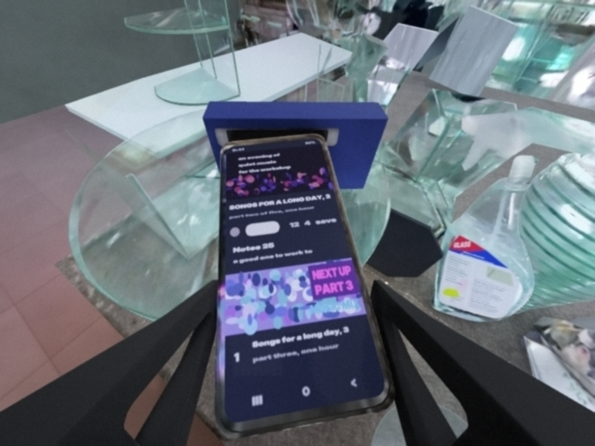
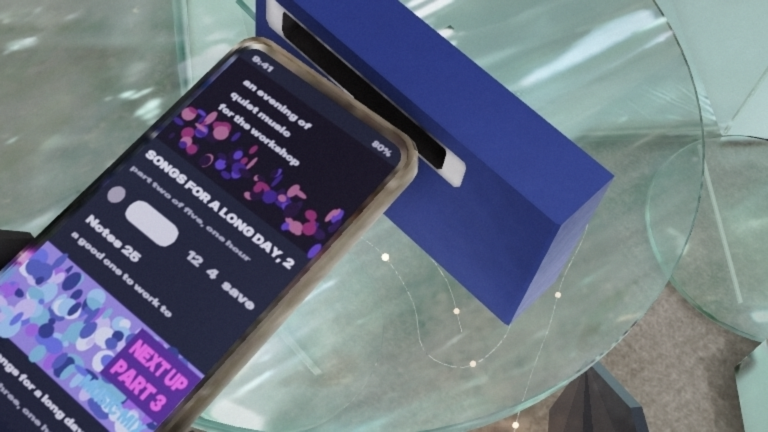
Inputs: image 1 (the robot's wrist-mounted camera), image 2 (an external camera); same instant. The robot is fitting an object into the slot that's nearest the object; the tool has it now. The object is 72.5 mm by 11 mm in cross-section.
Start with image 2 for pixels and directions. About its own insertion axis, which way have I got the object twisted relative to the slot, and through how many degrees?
Counterclockwise, through 2 degrees.
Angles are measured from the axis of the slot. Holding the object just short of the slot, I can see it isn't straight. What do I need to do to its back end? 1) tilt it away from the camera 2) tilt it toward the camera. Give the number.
2
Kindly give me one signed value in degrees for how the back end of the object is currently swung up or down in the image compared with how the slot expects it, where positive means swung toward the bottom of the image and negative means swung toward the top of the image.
+10°
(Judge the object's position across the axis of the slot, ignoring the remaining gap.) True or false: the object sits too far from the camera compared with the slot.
True
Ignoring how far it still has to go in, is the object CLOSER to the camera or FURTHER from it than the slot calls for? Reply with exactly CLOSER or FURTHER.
FURTHER
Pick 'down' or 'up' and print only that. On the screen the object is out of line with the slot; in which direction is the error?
up
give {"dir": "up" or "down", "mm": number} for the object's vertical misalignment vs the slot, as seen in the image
{"dir": "up", "mm": 3}
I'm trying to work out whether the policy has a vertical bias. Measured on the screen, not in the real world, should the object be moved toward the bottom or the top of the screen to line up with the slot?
Bottom
